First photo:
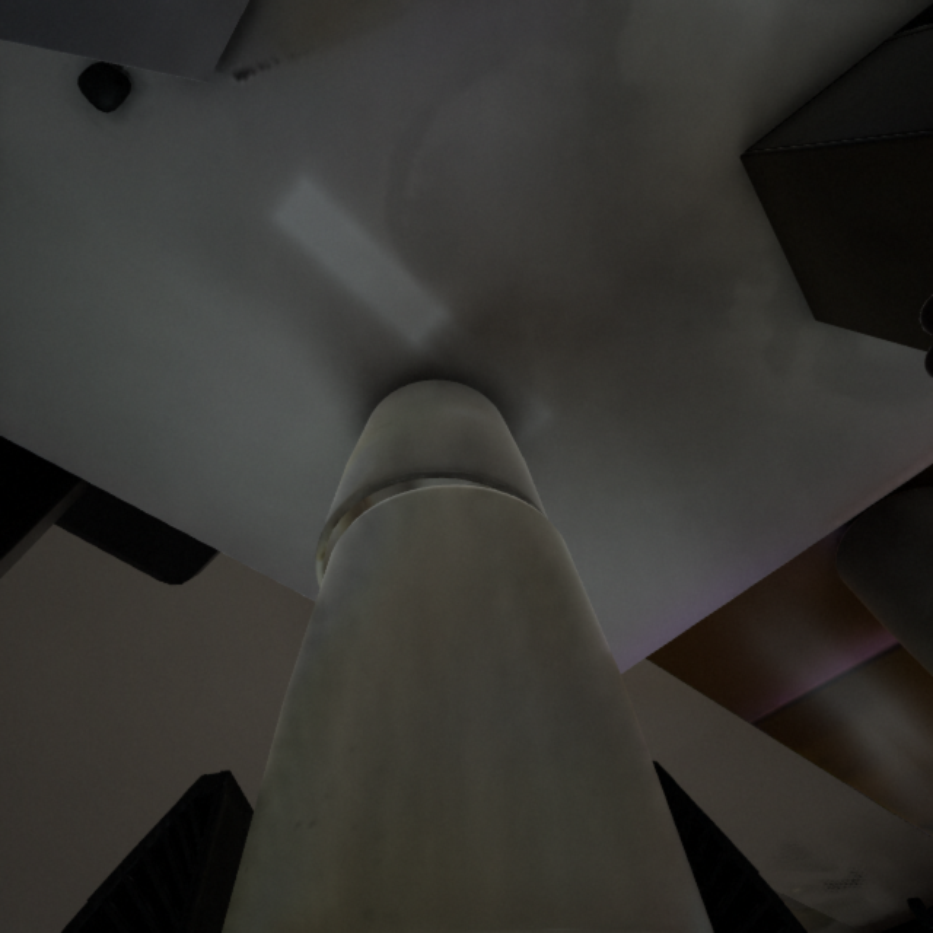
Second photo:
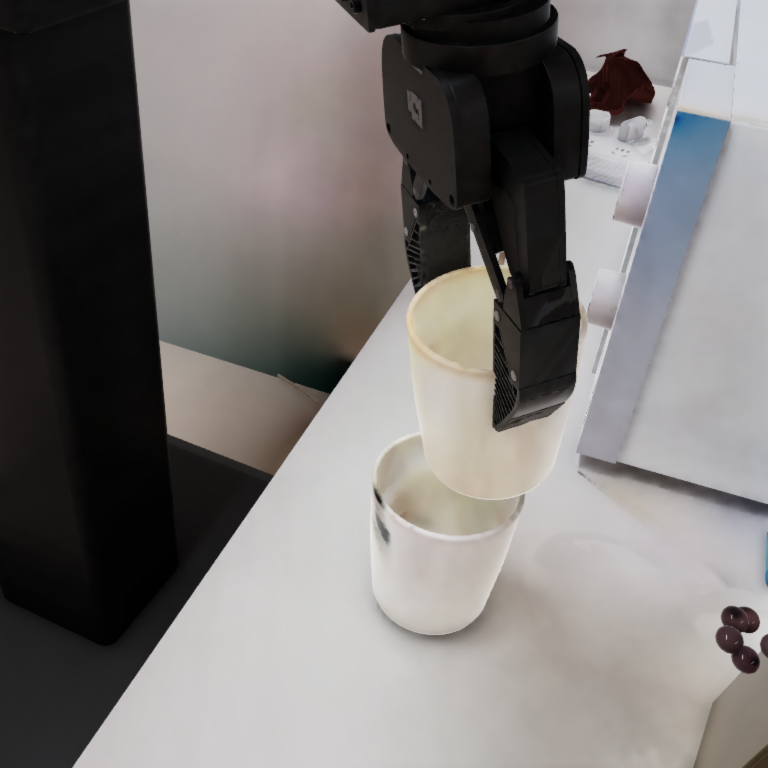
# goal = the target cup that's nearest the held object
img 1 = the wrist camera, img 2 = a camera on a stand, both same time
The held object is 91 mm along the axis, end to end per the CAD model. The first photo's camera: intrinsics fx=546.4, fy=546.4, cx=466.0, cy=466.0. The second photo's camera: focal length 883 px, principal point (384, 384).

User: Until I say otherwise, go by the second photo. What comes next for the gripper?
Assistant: Swing the held object's back end 7 degrees to the right and 5 degrees further from the camera, pivoting on its leading end. Shift the held object 18 mm to the left and 7 mm nearer to the camera. Then push it straight in.
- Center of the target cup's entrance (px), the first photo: (438, 573)
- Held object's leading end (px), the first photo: (449, 564)
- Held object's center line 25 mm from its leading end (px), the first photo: (453, 640)
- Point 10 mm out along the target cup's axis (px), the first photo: (438, 595)
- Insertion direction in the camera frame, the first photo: [-0.05, -0.52, 0.85]
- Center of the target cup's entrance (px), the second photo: (448, 480)
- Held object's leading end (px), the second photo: (489, 454)
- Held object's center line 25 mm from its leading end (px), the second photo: (491, 419)
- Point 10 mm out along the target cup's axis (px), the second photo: (451, 466)
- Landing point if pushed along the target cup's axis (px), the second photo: (484, 477)
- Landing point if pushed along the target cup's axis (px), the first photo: (448, 528)
